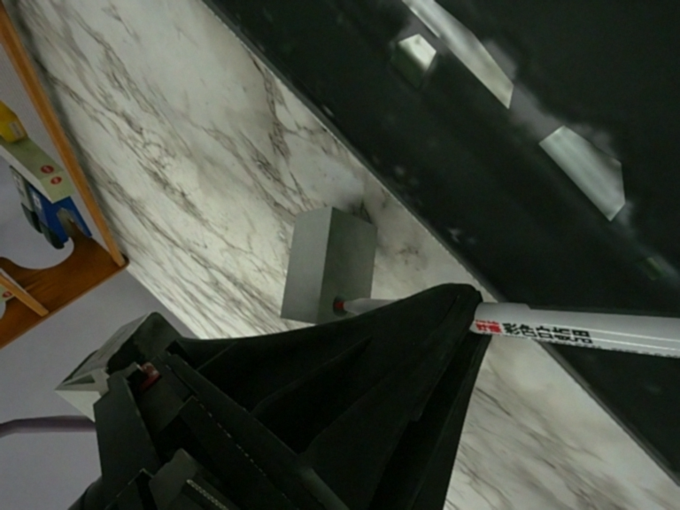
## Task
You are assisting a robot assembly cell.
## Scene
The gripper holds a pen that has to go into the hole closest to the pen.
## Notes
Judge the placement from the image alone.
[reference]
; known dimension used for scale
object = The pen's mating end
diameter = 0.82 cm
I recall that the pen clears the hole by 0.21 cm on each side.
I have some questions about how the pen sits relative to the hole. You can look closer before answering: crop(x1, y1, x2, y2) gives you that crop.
crop(310, 250, 410, 350)
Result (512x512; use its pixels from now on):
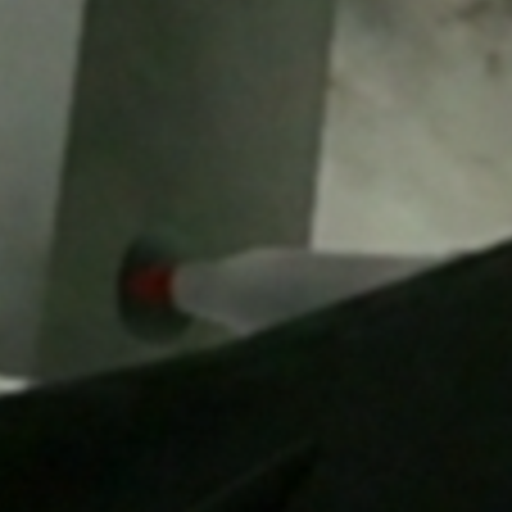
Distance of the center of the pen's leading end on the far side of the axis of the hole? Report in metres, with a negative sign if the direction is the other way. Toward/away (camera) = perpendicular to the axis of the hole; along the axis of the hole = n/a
-0.0080
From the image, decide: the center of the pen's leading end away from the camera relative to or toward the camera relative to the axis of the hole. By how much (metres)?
toward, 0.0080 m
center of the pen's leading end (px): [133, 283]
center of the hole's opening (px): [159, 285]
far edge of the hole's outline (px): [199, 290]
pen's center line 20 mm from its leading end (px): [295, 296]
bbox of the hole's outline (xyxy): [116, 225, 199, 347]
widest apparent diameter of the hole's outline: 123 px
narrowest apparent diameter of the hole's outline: 83 px
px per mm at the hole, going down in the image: 9.9
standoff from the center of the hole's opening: 0.0042 m
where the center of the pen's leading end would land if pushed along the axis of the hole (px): [103, 279]
